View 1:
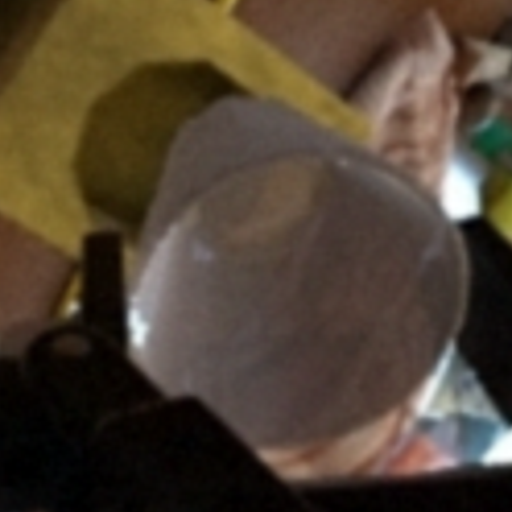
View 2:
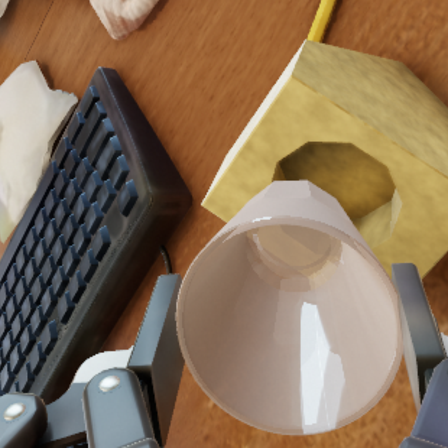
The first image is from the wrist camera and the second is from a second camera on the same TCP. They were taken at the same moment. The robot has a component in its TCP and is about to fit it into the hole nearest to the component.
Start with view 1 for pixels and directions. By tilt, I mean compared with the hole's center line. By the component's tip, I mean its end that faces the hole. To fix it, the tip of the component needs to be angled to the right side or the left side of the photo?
It needs to be angled to the left side.
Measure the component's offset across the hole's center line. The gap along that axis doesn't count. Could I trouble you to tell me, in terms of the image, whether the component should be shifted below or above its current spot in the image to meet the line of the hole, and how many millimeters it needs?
Below, 1.5 mm
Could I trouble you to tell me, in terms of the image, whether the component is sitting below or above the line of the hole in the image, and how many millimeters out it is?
Above, 1.5 mm
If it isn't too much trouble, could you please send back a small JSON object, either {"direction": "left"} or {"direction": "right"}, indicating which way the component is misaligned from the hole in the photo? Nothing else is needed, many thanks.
{"direction": "right"}
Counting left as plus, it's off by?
-11.6 mm
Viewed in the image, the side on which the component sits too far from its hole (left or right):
Right
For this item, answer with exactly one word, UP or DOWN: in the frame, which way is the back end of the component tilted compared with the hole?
DOWN
